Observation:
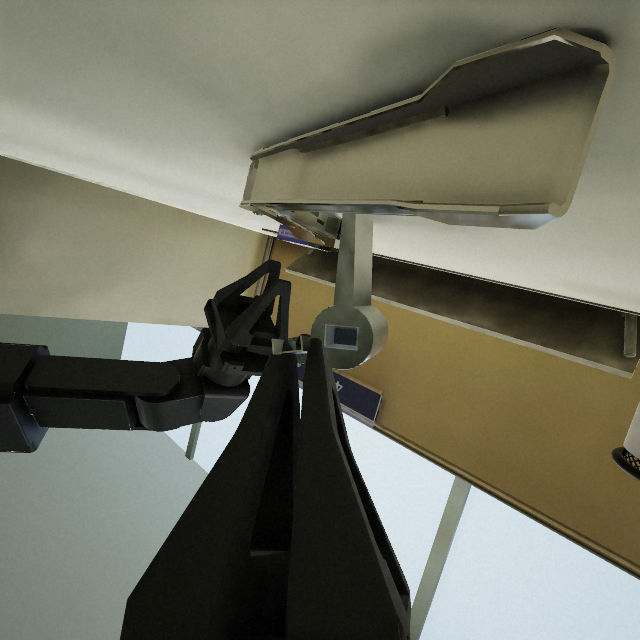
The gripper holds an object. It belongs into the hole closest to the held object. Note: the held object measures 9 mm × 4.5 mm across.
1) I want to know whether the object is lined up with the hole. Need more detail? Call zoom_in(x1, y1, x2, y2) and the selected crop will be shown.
zoom_in(240, 270, 390, 420)
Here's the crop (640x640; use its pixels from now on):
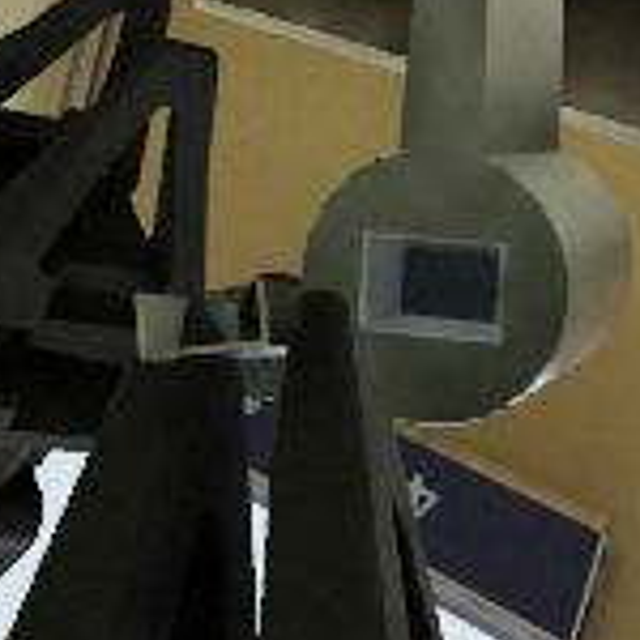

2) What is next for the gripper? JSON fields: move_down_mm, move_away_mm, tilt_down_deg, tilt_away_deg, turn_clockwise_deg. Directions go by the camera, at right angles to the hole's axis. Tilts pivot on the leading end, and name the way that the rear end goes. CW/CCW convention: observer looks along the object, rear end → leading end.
{"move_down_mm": 0.5, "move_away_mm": -1.7, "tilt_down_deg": 5, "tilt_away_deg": 10, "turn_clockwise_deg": 11}

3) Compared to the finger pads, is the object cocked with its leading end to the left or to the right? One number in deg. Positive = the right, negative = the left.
0
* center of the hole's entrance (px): [431, 287]
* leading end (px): [286, 326]
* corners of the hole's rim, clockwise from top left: [369, 236], [500, 247], [495, 339], [363, 325]
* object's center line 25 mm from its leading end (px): [201, 319]
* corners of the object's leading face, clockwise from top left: [230, 304], [338, 292], [343, 348], [235, 359]
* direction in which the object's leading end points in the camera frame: [0.20, 0.08, 0.98]
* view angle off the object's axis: 13 degrees
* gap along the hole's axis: 35.6 mm
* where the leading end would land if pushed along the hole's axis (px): [414, 287]
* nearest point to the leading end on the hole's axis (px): [307, 326]
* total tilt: 11 degrees
